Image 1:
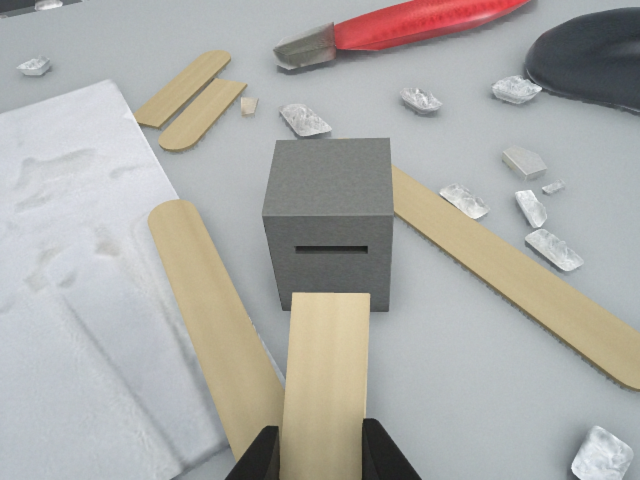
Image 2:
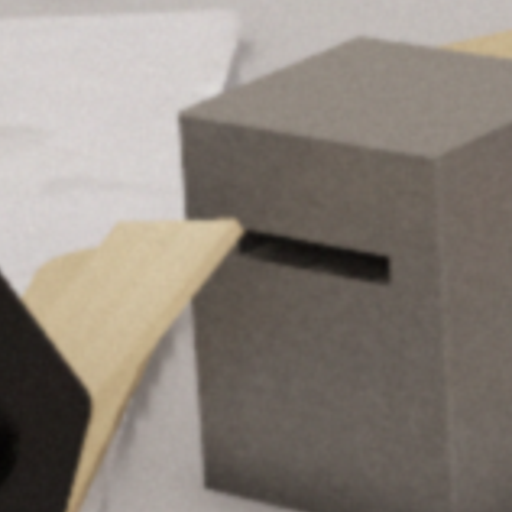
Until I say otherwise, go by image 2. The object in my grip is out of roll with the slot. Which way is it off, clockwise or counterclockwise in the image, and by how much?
Counterclockwise, by 14.4°.
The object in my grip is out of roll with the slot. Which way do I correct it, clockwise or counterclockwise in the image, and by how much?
Clockwise, by 14.4°.
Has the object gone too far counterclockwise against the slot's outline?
Yes
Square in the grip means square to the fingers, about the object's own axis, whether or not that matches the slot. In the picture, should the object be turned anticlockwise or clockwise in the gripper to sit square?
clockwise
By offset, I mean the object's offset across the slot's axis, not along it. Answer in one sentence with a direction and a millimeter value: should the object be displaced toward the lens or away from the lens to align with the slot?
It should be displaced 6.3 mm away from the lens.
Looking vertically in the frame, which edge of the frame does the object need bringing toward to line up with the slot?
The bottom edge
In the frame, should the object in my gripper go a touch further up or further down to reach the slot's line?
down
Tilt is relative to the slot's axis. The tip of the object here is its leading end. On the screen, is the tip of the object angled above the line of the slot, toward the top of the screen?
Yes
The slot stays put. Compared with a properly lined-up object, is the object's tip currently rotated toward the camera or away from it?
The tip is rotated 16.4° toward the camera.
